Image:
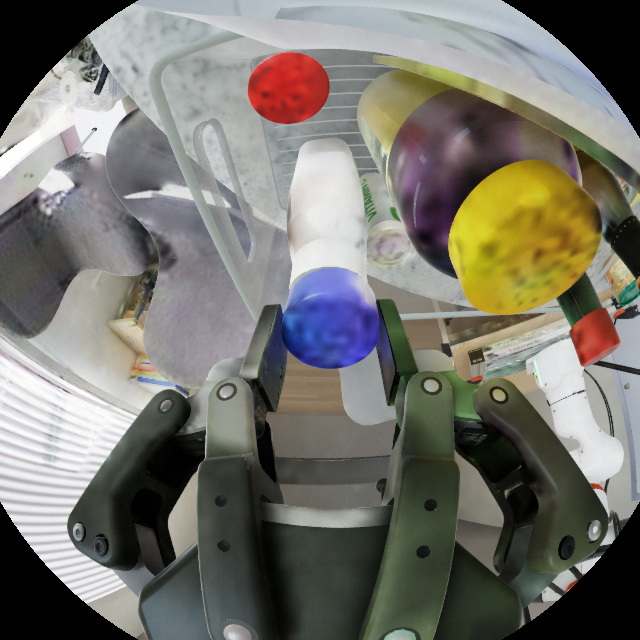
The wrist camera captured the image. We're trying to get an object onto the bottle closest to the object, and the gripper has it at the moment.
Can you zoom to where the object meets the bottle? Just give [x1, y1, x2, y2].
[250, 250, 390, 390]
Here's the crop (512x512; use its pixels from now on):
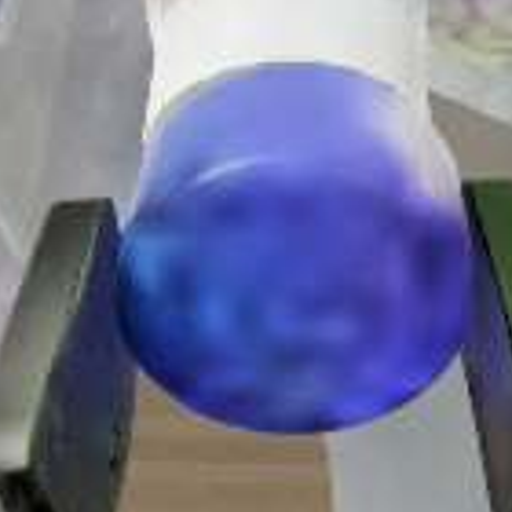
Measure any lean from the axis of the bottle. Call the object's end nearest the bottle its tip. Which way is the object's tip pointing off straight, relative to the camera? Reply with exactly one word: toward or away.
away
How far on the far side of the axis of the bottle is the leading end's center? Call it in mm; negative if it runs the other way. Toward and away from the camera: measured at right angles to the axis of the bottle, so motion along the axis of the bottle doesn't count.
0
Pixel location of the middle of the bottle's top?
(289, 167)
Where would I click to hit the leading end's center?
(297, 217)
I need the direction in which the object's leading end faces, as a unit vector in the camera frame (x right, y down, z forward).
[0.05, -0.64, 0.77]
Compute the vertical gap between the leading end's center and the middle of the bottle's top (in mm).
7 mm
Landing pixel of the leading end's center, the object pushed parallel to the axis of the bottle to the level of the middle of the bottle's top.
(296, 169)
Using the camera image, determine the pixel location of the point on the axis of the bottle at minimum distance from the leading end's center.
(290, 215)
